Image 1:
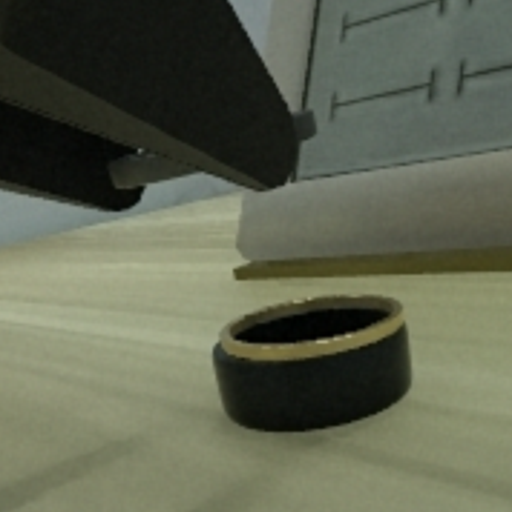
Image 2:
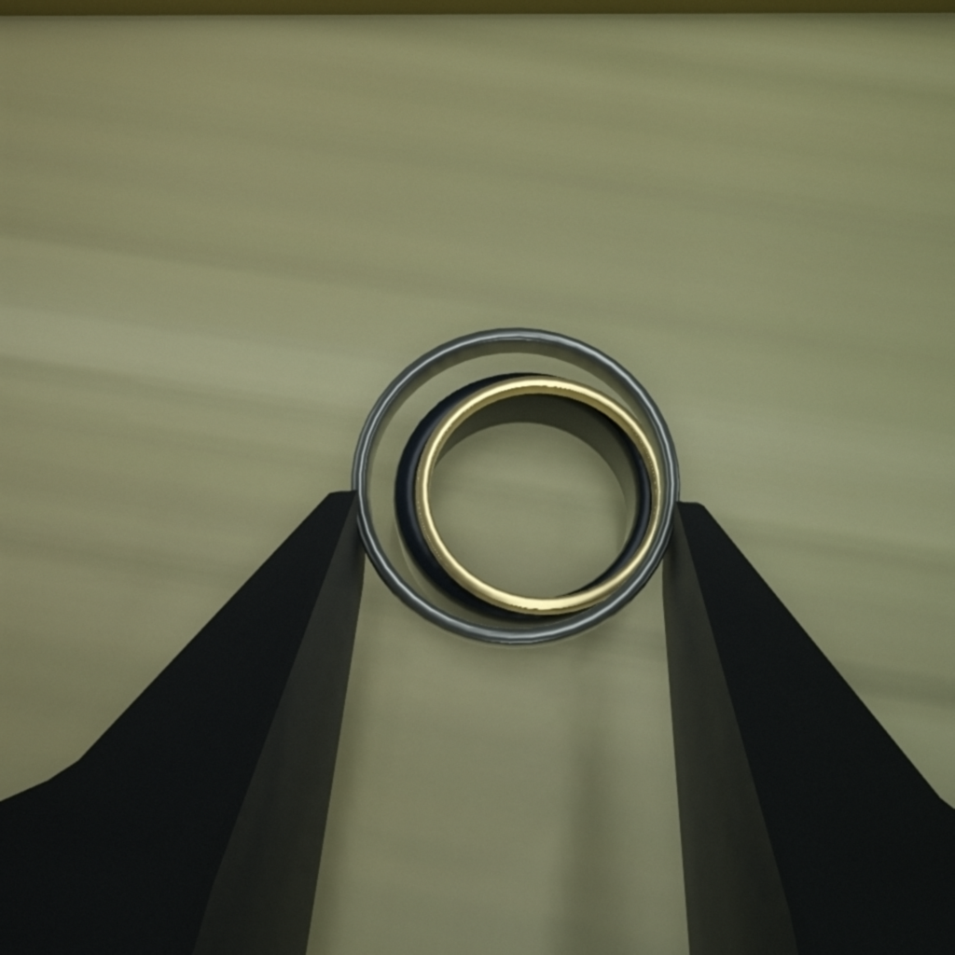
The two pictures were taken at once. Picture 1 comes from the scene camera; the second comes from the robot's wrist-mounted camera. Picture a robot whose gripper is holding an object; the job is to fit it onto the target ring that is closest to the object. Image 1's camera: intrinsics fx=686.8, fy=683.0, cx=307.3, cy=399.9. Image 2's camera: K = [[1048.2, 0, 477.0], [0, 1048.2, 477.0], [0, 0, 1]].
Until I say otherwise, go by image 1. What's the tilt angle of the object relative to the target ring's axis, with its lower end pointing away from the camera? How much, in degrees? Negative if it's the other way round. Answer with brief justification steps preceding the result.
Lower end at [217, 160]
10 mm back along its center line: [186, 52]
If it were straight, that would be at [194, 51]
The difference has a component of 1.0 px toward the camera
At about 1.61 px/mm, that's 1.0 / 1.61 = 0.6 mm
Its top leans asin(0.6 / 10) = 3° that way, so its lower end points away from the camera
Answer: 3
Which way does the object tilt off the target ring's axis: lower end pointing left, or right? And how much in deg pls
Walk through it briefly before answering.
Lower end at [217, 160]
10 mm back along its center line: [186, 52]
If it were straight, that would be at [194, 51]
The difference has a component of 8.4 px left
At about 10.52 px/mm, that's 8.4 / 10.52 = 0.8 mm
Its top leans asin(0.8 / 10) = 5° that way, so its lower end points right
Answer: 5° right
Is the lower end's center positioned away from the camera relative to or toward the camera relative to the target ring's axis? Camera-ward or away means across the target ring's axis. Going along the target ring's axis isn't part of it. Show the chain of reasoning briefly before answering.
Image 1: lower end at [217, 160], target ring at [310, 316]
Image 2: lower end at [514, 488], target ring at [541, 486]
Let g be the gap along the axis, d the offset away from image 1's camera, and s the offset to the right in image 1
s ≈ -6.8 mm
In image 1 it looks 17.0 mm out along the axis: 0.97 g + 0.24 d + 0.01 s = 17.0
In image 2 it looks -1.7 mm across the axis (right is positive): -0.75 d + 0.66 s = -1.7
Solving: g = 18.5 mm, d = -3.7 mm
Answer: Toward
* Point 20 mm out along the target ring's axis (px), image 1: [279, 133]
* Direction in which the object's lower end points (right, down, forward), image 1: [0.24, 0.88, 0.41]
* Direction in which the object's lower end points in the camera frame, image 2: [0.03, 0.27, 0.96]
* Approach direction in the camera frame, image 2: [0.00, 0.36, 0.93]
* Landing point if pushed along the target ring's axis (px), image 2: [508, 568]
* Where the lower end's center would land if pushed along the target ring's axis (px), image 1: [252, 334]
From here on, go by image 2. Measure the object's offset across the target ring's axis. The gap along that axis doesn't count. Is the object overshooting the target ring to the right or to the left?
left
